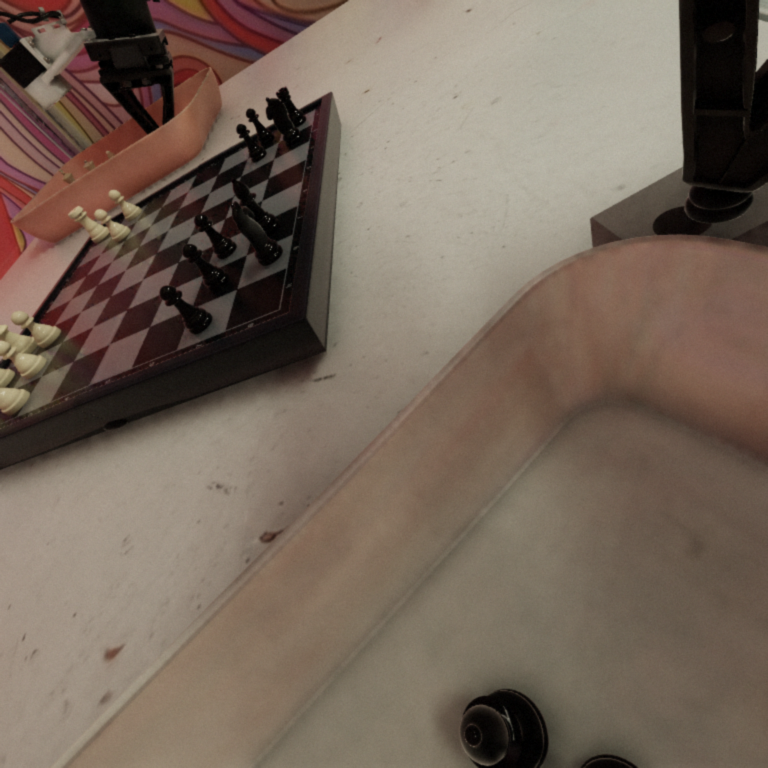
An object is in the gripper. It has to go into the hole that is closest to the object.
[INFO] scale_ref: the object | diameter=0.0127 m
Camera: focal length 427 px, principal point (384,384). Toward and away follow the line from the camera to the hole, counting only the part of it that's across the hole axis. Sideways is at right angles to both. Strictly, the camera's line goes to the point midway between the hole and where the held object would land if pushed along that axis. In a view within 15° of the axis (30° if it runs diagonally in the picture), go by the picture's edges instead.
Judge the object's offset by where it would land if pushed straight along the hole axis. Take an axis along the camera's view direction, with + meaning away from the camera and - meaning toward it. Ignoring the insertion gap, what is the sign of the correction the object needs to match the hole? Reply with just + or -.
+

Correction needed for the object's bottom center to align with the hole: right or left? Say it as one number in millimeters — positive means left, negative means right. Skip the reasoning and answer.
+7

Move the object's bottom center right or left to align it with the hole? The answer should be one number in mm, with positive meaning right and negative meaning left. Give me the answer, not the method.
-7

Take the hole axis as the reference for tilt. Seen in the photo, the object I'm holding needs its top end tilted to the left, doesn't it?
Yes

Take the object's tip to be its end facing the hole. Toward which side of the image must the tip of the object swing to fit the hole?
Right

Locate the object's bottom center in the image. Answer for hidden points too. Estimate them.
(716,206)

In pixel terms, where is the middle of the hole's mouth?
(682,222)

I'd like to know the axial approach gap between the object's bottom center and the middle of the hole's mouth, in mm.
9 mm

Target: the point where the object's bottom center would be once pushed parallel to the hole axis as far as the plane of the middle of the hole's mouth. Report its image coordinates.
(712,236)
